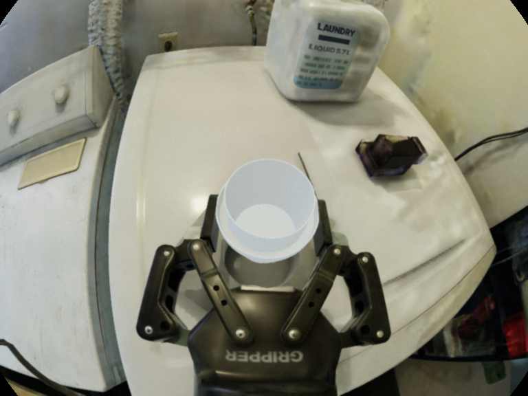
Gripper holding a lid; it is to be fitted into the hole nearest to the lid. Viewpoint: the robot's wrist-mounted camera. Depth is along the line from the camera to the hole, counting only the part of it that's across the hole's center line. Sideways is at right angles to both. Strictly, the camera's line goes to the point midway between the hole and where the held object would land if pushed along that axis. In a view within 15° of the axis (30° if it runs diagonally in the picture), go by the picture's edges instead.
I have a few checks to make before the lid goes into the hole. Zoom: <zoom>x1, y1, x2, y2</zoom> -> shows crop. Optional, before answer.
<zoom>150, 150, 340, 340</zoom>
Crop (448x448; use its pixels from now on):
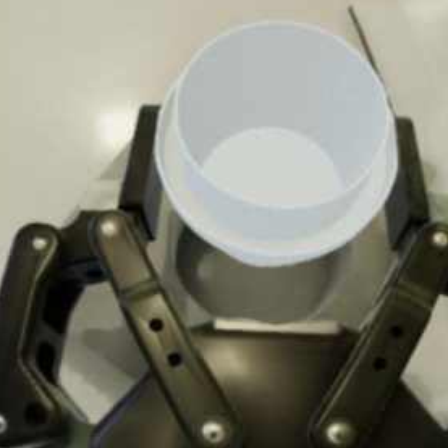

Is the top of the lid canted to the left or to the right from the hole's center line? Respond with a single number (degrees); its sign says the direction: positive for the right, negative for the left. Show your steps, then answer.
Bottom at [269, 192]
50 mm back along its center line: [279, 130]
If it were straight, that would be at [291, 132]
The difference has a component of 11.8 px to the left
At about 3.46 px/mm, that's 11.8 / 3.46 = 3.4 mm
Its top leans asin(3.4 / 50) = 4° that way, so its bottom points to the right
Final answer: -4

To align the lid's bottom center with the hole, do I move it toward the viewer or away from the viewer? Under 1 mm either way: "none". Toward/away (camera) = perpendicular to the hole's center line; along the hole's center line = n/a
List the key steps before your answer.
Bottom at [269, 192], hole at [263, 240]
Gap along the axis ≈ 3.1 mm
Pushed straight in, it lands at [268, 195]
Its miss has a component of 44.1 px away from the viewer
Scale that way ≈ 2.51 px/mm
Offset = 44.1 / 2.51 = 17.6 mm
Final answer: toward

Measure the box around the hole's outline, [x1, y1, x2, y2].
[171, 157, 351, 331]

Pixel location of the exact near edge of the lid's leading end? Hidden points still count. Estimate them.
[240, 262]

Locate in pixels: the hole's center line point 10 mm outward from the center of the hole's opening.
[266, 233]
